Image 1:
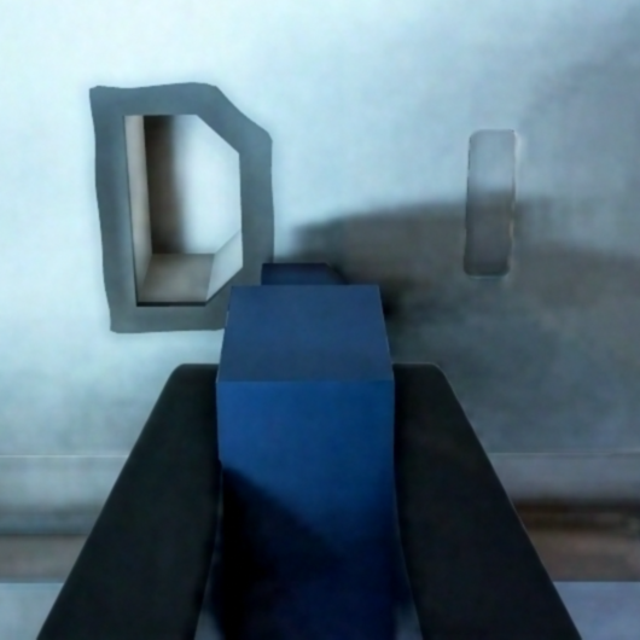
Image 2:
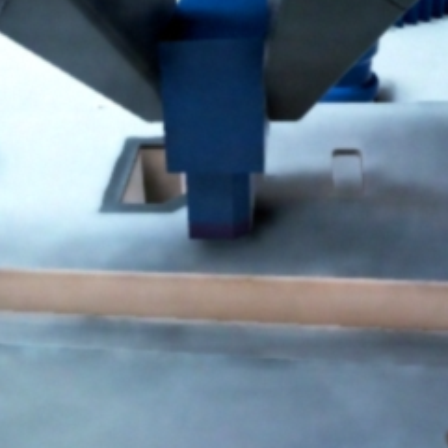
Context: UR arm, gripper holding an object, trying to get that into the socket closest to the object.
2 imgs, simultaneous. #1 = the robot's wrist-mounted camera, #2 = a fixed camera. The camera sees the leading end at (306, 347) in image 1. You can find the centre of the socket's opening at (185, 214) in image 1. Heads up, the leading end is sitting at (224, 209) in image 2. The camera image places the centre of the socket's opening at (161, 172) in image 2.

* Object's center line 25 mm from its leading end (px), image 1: (306, 505)
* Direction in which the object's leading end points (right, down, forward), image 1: [0.02, -0.29, 0.96]
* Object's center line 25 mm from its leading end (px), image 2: (219, 27)
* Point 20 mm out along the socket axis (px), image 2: (152, 45)
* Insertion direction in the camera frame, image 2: [0.13, 0.82, 0.55]
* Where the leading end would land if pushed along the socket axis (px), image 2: (224, 217)
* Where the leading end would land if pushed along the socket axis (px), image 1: (305, 339)
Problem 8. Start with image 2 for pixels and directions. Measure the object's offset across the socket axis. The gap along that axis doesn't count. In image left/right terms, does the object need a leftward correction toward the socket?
Yes
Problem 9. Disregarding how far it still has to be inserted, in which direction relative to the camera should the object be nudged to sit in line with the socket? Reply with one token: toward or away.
away
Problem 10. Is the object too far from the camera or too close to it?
Too close to the camera, by 14.2 mm.
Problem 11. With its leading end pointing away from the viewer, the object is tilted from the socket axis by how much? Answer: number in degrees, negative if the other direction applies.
-3.8
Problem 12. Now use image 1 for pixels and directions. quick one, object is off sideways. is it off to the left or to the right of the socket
to the right
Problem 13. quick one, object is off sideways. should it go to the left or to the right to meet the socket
to the left
